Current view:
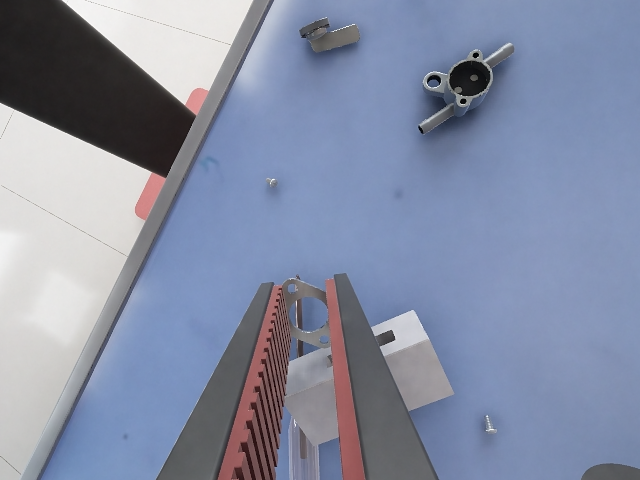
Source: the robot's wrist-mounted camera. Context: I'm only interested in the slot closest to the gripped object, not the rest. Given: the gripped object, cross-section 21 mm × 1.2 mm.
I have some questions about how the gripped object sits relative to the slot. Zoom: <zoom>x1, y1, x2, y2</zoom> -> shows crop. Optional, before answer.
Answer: <zoom>220, 210, 450, 440</zoom>
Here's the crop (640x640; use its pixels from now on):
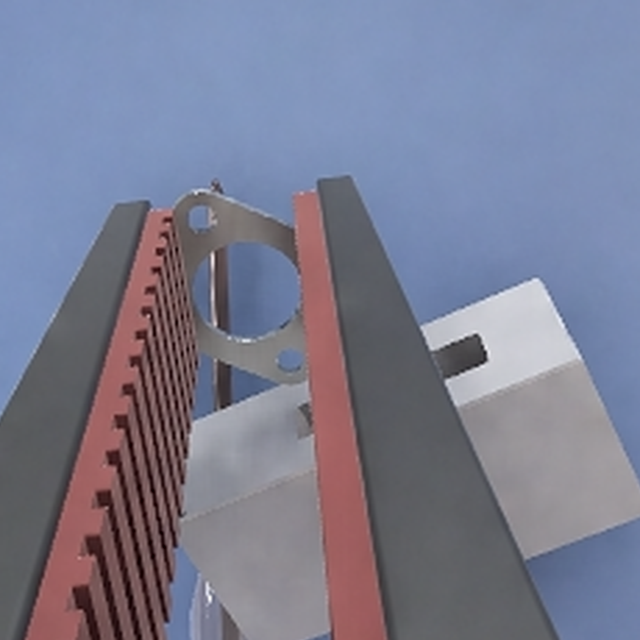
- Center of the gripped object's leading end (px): (303, 380)
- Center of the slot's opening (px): (389, 385)
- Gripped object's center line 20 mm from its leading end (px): (228, 259)
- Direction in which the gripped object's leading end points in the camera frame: [0.48, 0.84, 0.25]
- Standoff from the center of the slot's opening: 3 mm
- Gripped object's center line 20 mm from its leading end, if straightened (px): (232, 261)
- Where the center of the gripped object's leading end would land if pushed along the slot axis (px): (313, 396)

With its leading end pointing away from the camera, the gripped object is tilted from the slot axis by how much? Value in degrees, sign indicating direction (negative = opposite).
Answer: -3.4

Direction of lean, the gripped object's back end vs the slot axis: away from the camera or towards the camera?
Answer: Away

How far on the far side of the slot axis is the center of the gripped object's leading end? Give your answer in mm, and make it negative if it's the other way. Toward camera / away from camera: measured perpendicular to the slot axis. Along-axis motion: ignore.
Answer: 6

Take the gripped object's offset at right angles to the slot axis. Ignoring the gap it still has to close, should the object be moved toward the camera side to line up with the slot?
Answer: Yes

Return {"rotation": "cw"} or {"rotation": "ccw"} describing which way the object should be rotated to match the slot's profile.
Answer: {"rotation": "cw"}

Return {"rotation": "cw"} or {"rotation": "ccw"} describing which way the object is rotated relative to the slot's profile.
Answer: {"rotation": "ccw"}

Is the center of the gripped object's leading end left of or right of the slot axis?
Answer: Left

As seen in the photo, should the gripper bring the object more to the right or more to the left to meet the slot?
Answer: It should bring it more to the right.
